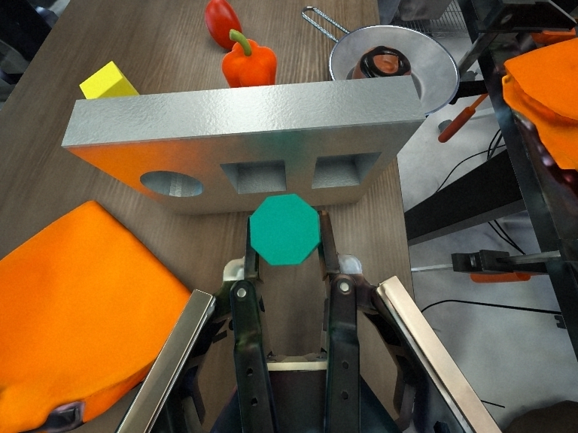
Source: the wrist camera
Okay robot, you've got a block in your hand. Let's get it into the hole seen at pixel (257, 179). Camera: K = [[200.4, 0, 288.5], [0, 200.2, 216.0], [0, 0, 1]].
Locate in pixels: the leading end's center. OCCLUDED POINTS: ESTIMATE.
(289, 201)
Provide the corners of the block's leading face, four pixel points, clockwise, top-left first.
(264, 196), (298, 193), (307, 205), (282, 207)
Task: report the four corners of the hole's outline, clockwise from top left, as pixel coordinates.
(219, 164), (284, 159), (286, 190), (238, 194)
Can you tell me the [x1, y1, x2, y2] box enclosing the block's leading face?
[264, 193, 307, 207]
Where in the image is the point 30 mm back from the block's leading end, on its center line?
(291, 250)
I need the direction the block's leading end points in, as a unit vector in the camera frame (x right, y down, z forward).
[-0.06, -0.99, 0.12]
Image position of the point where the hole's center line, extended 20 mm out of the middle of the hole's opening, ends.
(258, 207)
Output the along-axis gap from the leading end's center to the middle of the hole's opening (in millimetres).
18.7 mm
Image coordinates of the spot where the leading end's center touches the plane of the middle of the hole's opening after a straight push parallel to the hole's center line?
(287, 175)
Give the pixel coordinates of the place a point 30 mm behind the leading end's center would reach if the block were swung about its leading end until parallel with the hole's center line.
(292, 249)
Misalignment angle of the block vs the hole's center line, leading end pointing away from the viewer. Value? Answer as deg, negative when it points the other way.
-11
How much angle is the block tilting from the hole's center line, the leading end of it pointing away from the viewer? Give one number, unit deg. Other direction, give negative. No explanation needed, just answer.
-11
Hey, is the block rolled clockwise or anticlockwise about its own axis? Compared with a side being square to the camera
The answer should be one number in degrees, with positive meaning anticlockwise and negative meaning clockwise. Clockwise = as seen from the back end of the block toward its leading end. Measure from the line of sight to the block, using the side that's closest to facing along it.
11
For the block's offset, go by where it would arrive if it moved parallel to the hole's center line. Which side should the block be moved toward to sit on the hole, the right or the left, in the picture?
left
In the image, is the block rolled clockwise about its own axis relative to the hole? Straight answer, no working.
No
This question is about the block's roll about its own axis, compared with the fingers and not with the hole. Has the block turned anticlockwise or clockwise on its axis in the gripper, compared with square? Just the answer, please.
Anticlockwise
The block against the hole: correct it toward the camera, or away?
away
